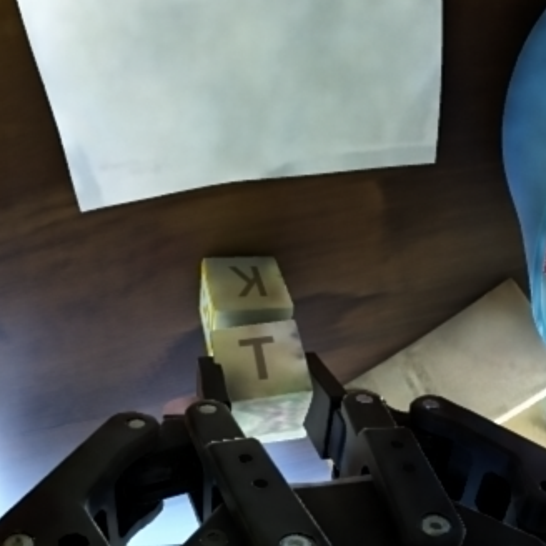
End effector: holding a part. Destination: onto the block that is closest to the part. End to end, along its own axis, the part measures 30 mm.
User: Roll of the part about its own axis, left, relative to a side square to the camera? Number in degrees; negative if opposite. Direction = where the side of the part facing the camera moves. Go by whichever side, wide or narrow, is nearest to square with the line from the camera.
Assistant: -5.8

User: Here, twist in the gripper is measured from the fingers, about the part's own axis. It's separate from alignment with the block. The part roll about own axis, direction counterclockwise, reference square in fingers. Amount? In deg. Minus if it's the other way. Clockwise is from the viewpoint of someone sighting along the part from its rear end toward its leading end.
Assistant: 8.2

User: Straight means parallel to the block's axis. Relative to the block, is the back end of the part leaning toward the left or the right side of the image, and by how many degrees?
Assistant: Toward the left side, 2.7 degrees

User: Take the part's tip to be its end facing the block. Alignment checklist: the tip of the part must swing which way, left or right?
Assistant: left

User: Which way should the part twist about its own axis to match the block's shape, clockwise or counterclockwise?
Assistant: Clockwise

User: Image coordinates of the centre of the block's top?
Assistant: (250,336)

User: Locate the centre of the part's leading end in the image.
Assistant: (253,351)

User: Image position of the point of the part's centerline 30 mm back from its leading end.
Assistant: (266,420)

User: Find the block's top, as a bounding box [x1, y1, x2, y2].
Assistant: [209, 306, 295, 364]

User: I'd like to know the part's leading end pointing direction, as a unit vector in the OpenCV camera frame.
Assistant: [-0.04, -0.75, 0.66]

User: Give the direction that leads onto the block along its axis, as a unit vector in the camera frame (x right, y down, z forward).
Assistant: [-0.09, -0.74, 0.66]

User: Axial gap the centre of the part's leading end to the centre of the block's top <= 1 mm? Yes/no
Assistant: No

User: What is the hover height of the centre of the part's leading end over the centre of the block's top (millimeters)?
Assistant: 5.8 mm

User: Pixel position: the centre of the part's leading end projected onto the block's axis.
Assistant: (254,348)

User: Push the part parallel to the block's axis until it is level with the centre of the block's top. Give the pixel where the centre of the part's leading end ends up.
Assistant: (250,339)
